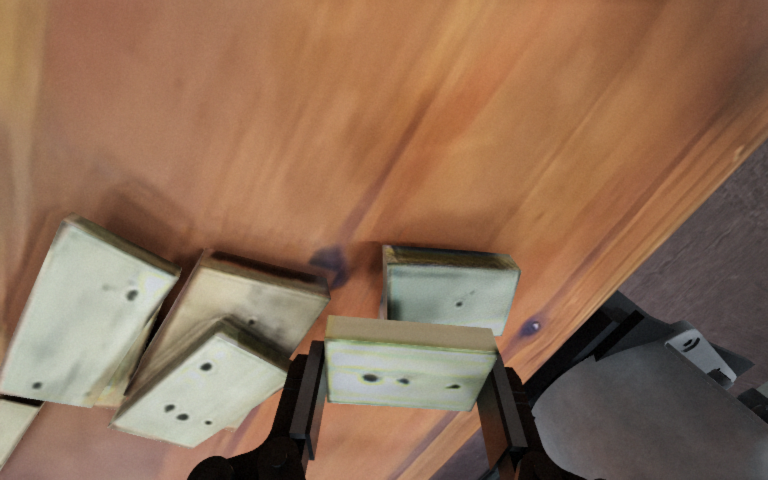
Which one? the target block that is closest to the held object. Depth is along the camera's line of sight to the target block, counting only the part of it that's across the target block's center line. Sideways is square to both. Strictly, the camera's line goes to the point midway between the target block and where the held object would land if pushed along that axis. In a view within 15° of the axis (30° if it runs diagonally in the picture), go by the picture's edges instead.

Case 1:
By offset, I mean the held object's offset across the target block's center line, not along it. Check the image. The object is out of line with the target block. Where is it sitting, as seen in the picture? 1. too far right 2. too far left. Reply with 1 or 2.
2
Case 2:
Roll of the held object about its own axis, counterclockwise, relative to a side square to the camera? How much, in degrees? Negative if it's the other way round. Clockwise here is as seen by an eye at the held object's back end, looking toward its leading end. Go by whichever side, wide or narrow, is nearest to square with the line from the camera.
-7
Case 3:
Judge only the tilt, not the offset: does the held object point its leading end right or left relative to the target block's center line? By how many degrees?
right, 15°
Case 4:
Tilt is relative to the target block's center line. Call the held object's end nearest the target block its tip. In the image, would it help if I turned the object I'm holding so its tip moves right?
No
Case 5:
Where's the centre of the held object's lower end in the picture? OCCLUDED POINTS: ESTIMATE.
(403, 355)
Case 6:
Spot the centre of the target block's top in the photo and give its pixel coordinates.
(452, 304)
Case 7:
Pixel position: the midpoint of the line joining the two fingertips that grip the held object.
(403, 359)
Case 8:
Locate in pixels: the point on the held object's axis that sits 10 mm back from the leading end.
(403, 377)
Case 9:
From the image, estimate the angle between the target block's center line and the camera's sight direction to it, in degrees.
48°
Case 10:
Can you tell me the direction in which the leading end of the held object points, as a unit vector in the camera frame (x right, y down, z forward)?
[0.03, -0.61, 0.80]
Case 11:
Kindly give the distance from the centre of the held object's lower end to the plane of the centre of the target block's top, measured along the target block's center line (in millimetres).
21.5 mm
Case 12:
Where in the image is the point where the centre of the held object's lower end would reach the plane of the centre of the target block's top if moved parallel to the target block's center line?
(392, 319)
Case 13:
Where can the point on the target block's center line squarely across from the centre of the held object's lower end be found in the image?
(470, 337)
